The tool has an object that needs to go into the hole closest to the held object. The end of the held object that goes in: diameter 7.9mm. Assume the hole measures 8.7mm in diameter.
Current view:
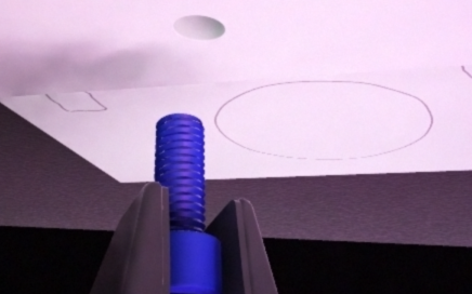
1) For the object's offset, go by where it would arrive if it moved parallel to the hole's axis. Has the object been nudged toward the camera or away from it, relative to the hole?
Away from it

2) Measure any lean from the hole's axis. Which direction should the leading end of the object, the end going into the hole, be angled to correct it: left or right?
right

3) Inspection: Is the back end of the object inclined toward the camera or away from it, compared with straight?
The back end is inclined 9° toward the camera.

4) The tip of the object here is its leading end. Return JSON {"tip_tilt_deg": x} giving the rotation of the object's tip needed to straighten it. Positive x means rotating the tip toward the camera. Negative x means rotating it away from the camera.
{"tip_tilt_deg": 9}

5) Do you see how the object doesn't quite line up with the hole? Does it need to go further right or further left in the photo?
It needs to go further right.
